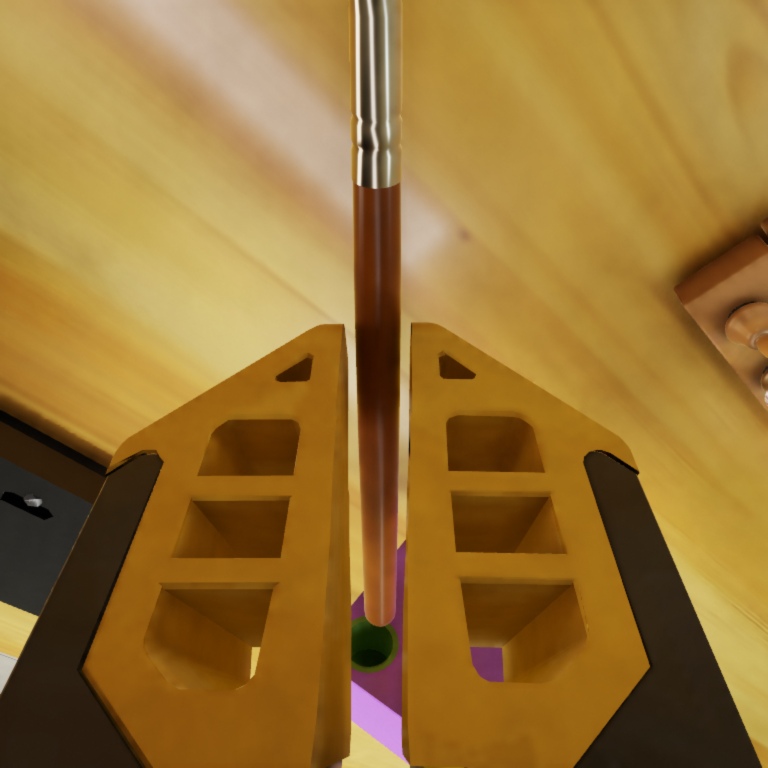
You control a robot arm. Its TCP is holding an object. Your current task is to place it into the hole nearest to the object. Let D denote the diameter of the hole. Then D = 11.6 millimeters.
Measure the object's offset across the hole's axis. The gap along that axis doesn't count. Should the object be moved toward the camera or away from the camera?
toward the camera

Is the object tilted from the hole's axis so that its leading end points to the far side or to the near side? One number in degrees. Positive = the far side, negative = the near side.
1

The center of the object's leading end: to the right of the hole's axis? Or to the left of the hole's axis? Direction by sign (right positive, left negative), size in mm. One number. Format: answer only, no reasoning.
2.6

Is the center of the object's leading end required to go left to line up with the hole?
yes

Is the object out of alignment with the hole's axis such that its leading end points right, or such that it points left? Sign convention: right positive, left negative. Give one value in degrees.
1

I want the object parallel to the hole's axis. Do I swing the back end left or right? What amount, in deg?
right, 1°
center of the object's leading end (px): [380, 615]
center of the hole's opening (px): [368, 643]
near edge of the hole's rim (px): [368, 667]
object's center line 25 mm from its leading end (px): [379, 554]
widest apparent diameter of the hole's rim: 48 px
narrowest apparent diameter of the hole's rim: 46 px
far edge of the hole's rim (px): [369, 620]
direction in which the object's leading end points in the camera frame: [0.00, 0.75, 0.67]
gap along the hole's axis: 9.7 mm
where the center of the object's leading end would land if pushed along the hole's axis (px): [379, 636]
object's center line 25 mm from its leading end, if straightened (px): [381, 553]
